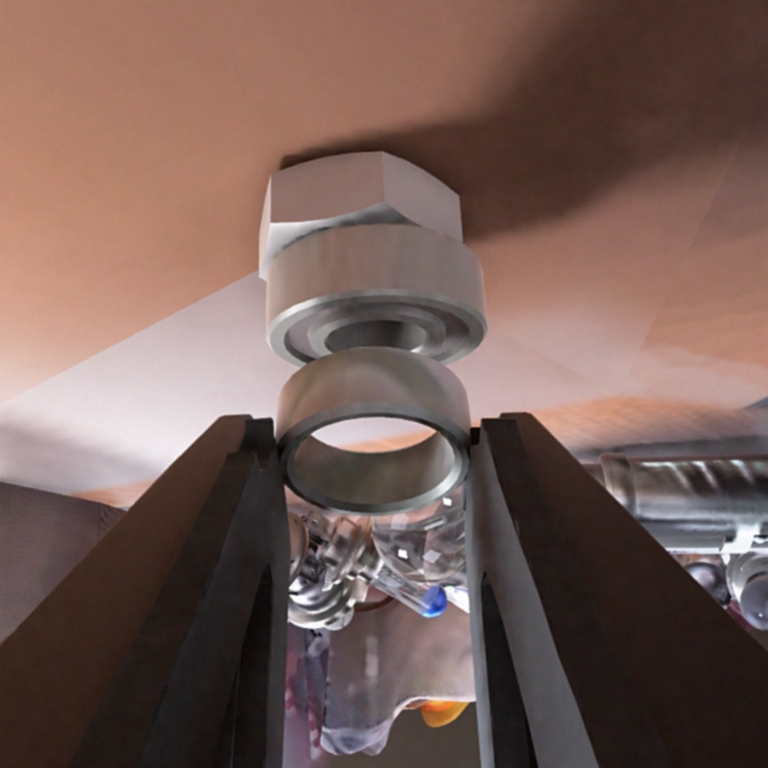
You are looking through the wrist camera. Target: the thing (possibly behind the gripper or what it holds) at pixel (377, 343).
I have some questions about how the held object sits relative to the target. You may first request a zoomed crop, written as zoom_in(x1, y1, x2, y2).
zoom_in(130, 170, 580, 620)
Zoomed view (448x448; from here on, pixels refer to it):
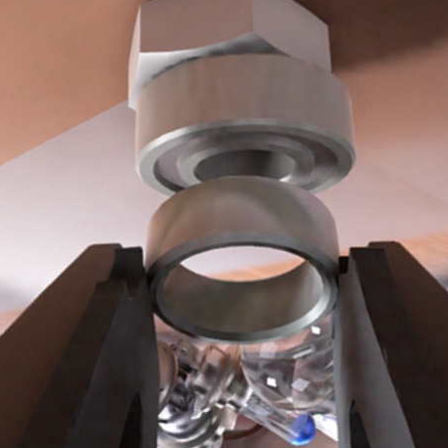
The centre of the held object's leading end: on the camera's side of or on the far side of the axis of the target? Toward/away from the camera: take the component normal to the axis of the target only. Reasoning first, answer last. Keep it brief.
Leading end at (242, 234), target at (245, 172)
Gap along the axis ≈ 6.8 mm
Pushed straight on, it lands at (240, 167)
Its miss has a component of 5.5 px towards the camera
Scale that way ≈ 3.94 px/mm
Offset = 5.5 / 3.94 = 1.4 mm
Answer: Camera's side
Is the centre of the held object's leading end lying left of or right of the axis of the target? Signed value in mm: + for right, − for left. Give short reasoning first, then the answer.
Leading end at (242, 234), target at (245, 172)
Gap along the axis ≈ 6.8 mm
Pushed straight on, it lands at (240, 167)
Its miss has a component of 5.1 px left
Scale that way ≈ 10.28 px/mm
Offset = 5.1 / 10.28 = 0.5 mm
Answer: -0.5
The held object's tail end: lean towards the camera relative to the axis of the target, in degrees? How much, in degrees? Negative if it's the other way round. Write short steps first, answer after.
If it were straight, the held object would be seen about 73° from end-on
It's seen about 52° from end-on
Its tail end leans 73 - 52 = 21° towards the camera, so its leading end points away from the camera
Answer: +21
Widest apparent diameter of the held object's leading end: 189 px
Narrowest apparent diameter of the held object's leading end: 115 px
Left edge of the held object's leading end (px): (147, 237)
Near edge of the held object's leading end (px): (240, 170)
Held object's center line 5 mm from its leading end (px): (243, 279)
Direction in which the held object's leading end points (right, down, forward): [-0.03, -0.77, 0.63]
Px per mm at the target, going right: 10.2
